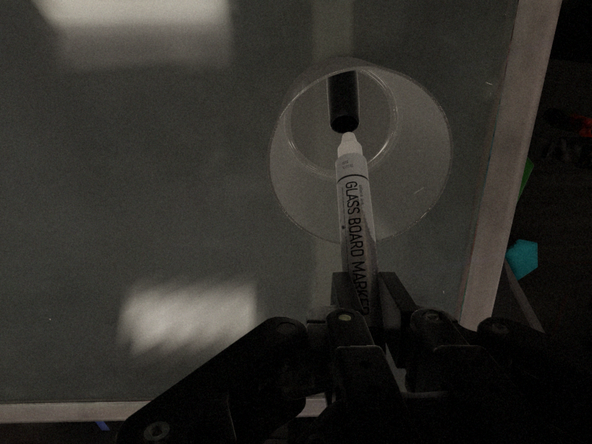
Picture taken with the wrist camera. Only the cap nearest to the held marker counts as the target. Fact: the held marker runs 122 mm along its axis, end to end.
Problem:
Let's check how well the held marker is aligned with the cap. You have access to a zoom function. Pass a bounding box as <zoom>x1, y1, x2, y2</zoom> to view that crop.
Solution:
<zoom>290, 80, 390, 180</zoom>
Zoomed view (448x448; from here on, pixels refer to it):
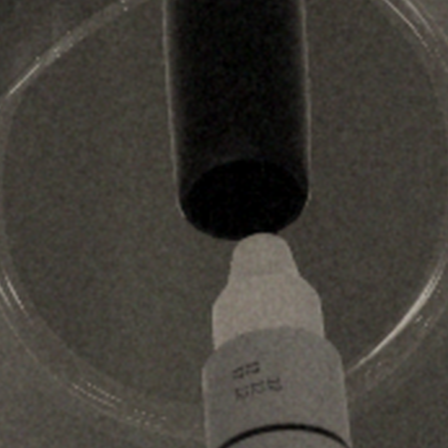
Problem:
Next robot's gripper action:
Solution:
It's lined up and straight, so slide it straight in.
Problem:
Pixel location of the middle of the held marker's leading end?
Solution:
[257, 210]
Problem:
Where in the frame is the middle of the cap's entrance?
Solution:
[243, 198]
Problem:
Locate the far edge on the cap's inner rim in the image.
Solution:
[246, 235]
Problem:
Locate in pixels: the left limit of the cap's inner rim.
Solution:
[188, 203]
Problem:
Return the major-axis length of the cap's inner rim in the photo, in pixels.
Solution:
112 px
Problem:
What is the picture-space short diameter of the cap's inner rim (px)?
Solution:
76 px
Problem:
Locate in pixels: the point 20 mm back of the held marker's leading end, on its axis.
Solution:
[269, 342]
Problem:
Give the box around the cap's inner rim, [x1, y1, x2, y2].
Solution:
[188, 159, 300, 235]
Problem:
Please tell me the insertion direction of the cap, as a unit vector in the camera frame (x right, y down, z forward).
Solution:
[0.01, -0.88, 0.47]
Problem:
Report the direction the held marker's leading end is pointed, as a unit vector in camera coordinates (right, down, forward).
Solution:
[0.00, -0.87, 0.50]
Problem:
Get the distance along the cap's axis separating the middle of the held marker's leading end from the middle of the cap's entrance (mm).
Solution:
2.6 mm
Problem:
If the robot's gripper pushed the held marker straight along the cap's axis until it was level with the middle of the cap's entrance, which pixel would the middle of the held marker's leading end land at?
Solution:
[256, 193]
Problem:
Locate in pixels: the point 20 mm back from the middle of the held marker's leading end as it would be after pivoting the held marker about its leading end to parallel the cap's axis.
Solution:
[265, 345]
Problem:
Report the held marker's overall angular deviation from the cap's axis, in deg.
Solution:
2°
